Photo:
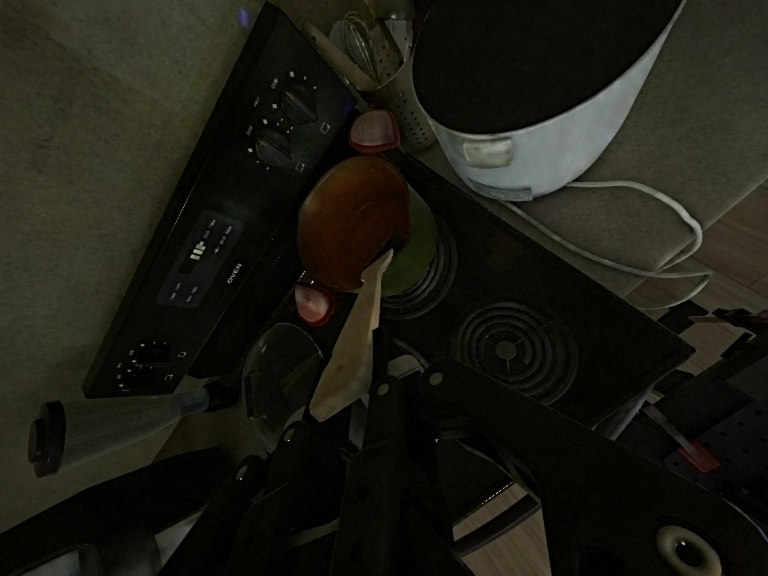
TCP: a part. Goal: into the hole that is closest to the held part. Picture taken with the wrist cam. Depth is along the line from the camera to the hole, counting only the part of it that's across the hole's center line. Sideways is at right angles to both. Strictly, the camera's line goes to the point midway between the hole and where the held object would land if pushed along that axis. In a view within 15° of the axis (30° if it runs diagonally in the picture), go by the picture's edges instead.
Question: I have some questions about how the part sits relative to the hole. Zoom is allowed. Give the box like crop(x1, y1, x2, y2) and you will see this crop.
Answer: crop(250, 180, 430, 360)
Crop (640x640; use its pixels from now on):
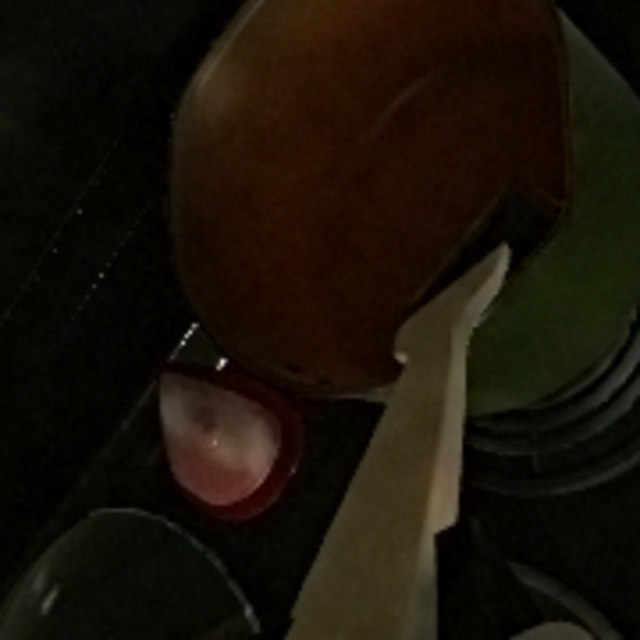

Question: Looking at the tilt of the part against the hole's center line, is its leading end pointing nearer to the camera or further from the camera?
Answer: further

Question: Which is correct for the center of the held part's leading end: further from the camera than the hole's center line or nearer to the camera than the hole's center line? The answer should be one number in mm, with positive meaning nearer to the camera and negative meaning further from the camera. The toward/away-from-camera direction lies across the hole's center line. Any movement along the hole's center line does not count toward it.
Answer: 4.5

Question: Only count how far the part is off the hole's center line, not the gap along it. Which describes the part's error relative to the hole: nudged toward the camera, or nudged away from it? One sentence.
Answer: It's nudged toward the camera.

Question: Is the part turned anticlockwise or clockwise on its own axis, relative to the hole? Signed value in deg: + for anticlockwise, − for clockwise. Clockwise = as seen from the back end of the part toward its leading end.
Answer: -13
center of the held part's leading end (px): [456, 283]
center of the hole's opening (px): [466, 259]
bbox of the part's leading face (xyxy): [412, 246, 501, 319]
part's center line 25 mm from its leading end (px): [453, 294]
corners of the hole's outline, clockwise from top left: [500, 211], [507, 217], [435, 304], [428, 299]
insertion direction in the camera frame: [0.11, -0.43, 0.90]
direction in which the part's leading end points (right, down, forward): [0.03, -0.28, 0.96]

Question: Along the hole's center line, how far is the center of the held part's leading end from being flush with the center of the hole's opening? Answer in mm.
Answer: Unclear from this far: probably 33 to 77 mm. A closer look would help.
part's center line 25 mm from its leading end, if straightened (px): [448, 303]
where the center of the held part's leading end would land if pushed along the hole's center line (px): [469, 250]
